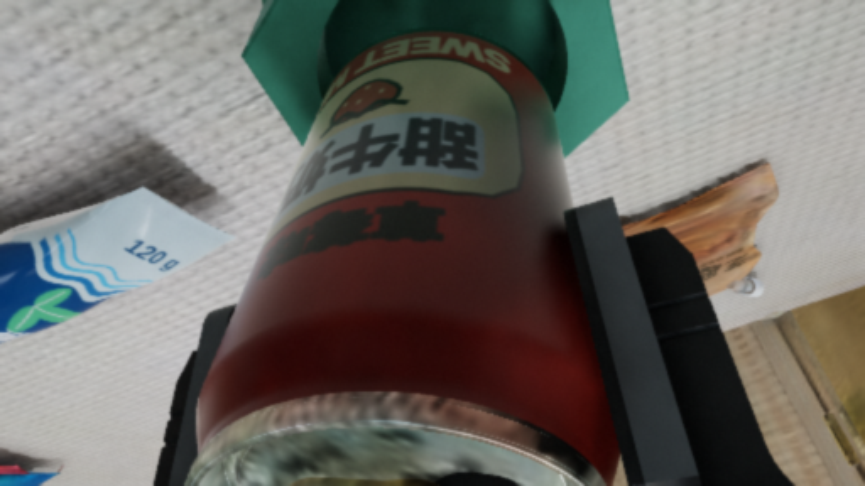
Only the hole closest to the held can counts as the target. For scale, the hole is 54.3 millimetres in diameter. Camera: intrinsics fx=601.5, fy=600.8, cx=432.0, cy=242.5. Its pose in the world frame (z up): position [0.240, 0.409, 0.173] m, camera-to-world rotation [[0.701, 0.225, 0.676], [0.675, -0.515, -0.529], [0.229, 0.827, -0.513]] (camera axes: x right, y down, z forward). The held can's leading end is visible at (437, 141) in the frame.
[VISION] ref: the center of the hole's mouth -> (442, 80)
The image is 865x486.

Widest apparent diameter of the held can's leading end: 236 px
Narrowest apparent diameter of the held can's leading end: 206 px
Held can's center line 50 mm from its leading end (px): (421, 302)
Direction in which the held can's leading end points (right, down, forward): [0.06, -0.64, 0.76]
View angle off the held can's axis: 30.7°
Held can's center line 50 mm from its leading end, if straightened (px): (445, 316)
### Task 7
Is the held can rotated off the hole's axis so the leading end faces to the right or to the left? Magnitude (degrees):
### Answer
Right, 4.2°
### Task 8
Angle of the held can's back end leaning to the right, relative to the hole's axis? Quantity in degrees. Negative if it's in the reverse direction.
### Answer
-4.2
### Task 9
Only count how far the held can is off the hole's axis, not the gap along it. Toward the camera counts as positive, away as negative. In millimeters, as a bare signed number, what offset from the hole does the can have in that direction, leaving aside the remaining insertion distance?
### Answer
-11.3
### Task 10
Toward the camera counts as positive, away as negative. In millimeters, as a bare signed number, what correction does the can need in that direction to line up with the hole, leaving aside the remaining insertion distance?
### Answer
11.3
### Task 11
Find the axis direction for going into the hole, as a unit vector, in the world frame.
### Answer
[0.32, -0.04, -0.95]
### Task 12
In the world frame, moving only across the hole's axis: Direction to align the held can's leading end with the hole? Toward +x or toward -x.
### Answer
-x
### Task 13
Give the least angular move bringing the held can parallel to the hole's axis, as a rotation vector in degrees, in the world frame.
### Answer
[0, 6, 0]
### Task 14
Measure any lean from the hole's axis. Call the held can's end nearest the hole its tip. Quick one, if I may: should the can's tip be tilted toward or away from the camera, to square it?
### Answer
Toward
